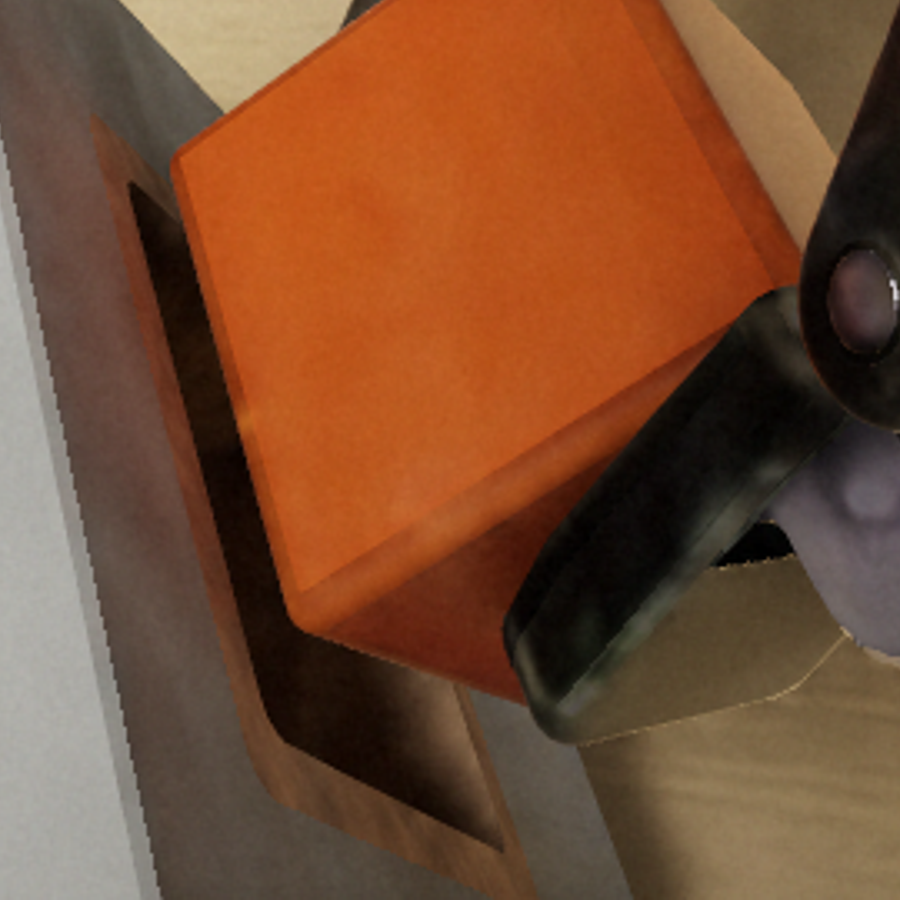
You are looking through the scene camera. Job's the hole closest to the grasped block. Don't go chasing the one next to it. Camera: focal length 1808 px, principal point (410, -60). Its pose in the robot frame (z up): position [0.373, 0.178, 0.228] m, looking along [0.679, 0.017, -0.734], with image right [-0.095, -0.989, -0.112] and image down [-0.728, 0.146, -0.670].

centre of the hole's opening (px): (320, 520)
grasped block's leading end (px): (369, 447)
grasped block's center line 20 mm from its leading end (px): (583, 311)
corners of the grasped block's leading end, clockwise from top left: (152, 152), (428, 319), (582, 739), (280, 640)
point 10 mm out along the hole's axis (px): (436, 461)
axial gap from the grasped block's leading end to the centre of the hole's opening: 5.6 mm
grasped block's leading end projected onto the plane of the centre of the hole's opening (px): (305, 480)
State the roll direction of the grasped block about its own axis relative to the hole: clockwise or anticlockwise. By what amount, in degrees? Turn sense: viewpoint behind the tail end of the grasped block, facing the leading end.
1.2 deg clockwise
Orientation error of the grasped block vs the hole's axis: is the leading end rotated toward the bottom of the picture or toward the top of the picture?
down
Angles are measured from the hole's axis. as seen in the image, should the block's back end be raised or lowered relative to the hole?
it should be lowered.
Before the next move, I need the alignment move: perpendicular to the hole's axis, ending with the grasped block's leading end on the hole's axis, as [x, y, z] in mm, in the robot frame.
[-3.0, -0.9, -0.7]
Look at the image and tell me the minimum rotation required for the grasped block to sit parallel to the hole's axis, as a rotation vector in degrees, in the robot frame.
[11, 2, 0]
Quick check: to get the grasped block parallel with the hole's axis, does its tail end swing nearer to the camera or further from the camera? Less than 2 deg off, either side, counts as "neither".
further
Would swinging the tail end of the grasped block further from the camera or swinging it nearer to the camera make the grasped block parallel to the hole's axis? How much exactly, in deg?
9.8 deg further
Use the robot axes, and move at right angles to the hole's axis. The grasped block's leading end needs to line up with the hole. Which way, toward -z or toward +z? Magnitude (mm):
0.7 mm -z
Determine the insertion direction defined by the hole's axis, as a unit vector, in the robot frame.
[-0.20, 0.94, -0.28]
